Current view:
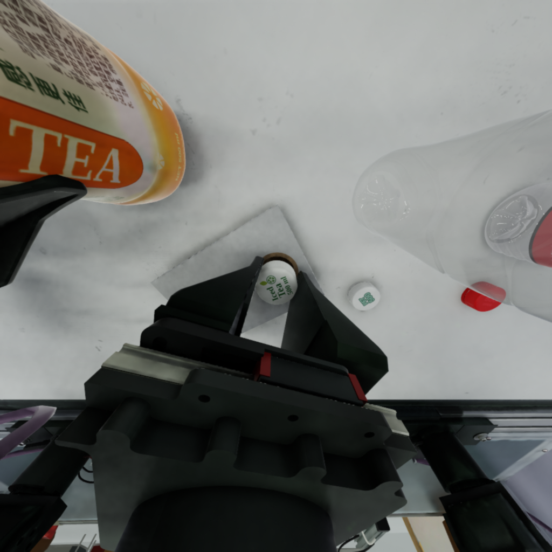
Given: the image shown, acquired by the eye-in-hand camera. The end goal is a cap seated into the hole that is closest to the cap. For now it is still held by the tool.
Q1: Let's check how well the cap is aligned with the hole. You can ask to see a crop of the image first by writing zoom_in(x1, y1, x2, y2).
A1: zoom_in(220, 220, 320, 320)
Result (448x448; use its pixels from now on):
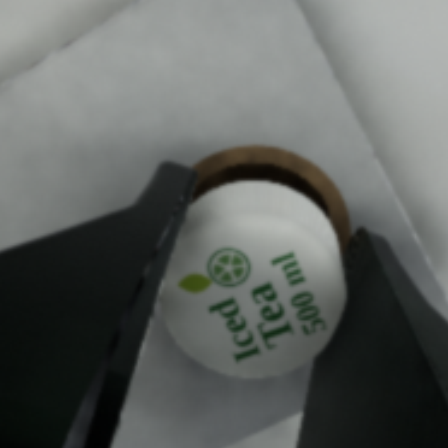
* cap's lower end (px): [253, 262]
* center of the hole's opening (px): [254, 239]
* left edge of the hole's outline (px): [175, 243]
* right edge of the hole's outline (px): [333, 234]
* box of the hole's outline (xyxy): [175, 162, 333, 308]
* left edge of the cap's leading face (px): [167, 265]
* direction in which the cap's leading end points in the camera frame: [0.01, -0.40, 0.92]
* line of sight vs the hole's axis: 23°
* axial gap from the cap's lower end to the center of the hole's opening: 15.8 mm
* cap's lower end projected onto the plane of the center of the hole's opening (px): [251, 228]
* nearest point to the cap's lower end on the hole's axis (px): [256, 273]
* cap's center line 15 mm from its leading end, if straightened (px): [255, 302]
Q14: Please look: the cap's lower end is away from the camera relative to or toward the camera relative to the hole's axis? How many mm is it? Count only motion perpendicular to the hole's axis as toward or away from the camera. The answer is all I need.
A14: toward, 2.3 mm
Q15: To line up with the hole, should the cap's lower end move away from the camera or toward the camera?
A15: away
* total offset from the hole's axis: 2.4 mm
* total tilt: 2°
